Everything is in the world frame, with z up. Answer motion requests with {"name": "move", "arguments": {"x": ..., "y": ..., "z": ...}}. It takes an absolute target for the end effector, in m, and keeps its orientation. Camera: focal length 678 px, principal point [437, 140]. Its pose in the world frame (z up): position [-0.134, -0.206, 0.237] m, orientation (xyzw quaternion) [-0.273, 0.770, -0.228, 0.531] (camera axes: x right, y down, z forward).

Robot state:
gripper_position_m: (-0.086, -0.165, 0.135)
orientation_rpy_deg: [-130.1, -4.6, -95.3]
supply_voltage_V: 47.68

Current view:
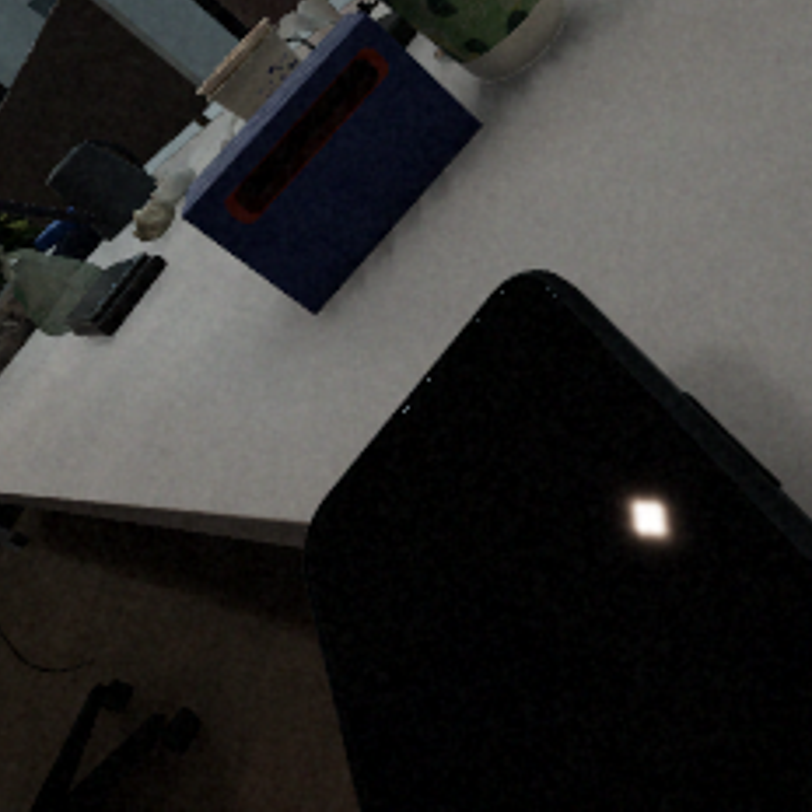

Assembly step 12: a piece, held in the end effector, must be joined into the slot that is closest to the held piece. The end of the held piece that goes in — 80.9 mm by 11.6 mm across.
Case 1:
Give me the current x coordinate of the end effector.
-0.086
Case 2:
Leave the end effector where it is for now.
{"name": "move", "arguments": {"x": -0.086, "y": -0.165, "z": 0.135}}
